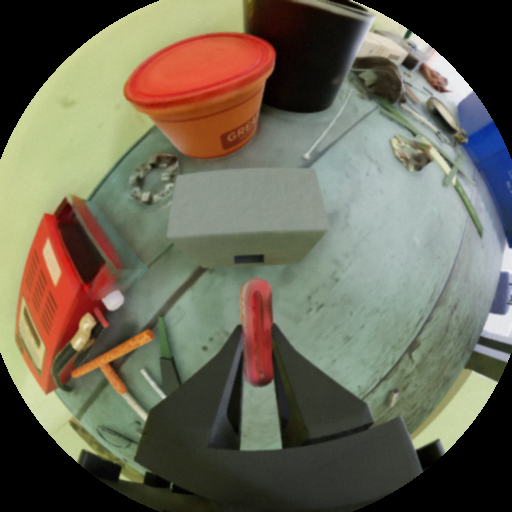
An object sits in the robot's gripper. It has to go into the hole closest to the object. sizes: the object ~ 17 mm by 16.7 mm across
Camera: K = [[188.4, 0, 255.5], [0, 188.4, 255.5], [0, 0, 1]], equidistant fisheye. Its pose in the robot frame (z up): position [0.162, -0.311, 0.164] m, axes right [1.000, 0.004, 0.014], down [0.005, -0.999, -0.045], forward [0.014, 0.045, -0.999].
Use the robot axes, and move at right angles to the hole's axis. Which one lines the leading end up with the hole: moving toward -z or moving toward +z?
+z
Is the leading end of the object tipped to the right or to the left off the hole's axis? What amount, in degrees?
0°
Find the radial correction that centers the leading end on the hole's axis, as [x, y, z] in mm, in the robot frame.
[-2.9, 1.6, 7.4]
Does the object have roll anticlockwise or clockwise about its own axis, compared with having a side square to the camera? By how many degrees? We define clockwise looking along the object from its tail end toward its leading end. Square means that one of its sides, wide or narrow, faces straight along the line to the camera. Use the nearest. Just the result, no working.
Clockwise, 9°
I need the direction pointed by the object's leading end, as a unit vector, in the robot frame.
[-0.04, 0.99, -0.15]
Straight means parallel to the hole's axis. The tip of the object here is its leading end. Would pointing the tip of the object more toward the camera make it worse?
Yes
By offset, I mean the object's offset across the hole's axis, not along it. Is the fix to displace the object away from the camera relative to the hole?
No
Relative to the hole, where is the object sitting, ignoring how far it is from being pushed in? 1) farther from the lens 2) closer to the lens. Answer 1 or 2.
1
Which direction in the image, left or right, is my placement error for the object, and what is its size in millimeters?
Right, 2.9 mm
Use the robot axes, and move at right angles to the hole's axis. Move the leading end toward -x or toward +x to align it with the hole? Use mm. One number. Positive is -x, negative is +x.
2.9
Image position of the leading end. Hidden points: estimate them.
(254, 279)
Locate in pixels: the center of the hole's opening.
(248, 259)
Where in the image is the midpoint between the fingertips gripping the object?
(256, 331)
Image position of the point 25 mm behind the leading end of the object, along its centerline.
(255, 320)
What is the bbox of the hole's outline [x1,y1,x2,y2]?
[230, 254, 265, 263]
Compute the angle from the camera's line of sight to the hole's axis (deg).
75°
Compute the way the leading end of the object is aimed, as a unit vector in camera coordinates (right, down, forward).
[-0.04, -0.98, 0.19]
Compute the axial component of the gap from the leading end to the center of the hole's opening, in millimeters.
10.1 mm
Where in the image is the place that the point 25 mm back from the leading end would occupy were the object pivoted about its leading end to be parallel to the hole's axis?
(256, 321)
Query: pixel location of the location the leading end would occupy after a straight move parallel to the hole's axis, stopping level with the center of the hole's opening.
(253, 262)
